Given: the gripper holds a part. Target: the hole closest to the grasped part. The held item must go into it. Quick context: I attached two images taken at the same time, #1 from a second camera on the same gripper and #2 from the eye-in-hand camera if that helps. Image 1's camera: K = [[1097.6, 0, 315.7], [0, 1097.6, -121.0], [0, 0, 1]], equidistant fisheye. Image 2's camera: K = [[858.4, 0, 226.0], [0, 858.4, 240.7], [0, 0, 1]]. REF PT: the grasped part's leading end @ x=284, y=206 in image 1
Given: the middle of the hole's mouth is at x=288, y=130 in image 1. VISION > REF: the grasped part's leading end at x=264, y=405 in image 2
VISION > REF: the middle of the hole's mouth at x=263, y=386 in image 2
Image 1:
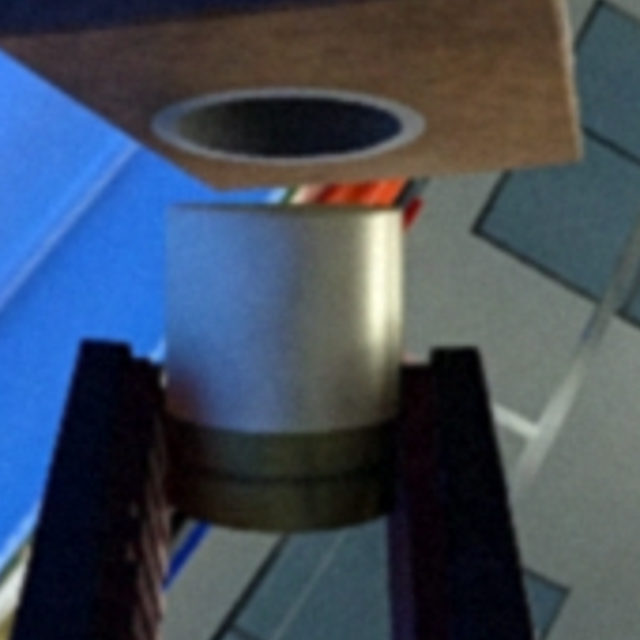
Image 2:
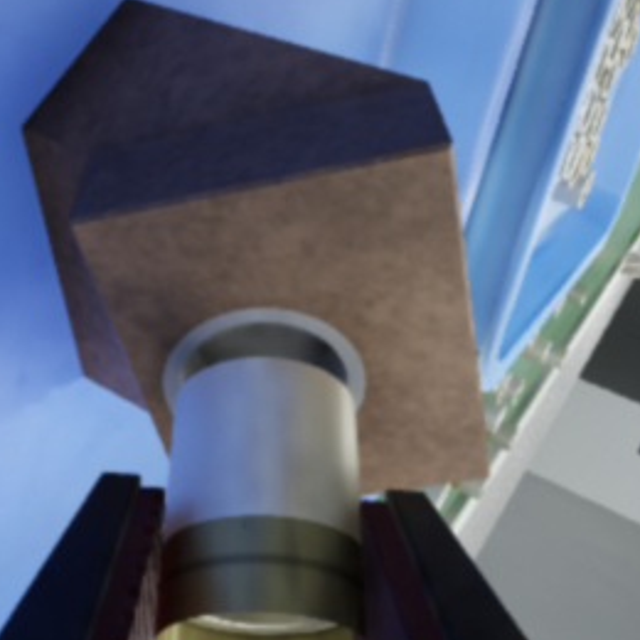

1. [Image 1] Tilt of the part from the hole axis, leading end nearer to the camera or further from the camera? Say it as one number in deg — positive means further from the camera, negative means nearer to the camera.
-13.6
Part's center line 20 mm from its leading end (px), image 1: x=284, y=403
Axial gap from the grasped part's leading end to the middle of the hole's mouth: 10 mm
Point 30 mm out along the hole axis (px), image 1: x=289, y=414
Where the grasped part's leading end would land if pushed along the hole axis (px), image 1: x=284, y=114
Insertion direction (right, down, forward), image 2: [0.02, -0.57, 0.82]
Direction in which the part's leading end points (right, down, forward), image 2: [0.04, -0.74, 0.67]

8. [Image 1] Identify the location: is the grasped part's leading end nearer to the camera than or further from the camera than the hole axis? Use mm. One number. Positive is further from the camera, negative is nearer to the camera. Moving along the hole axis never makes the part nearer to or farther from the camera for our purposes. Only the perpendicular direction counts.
-6
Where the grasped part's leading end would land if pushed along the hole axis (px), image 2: x=263, y=356
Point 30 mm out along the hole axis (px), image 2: x=266, y=571
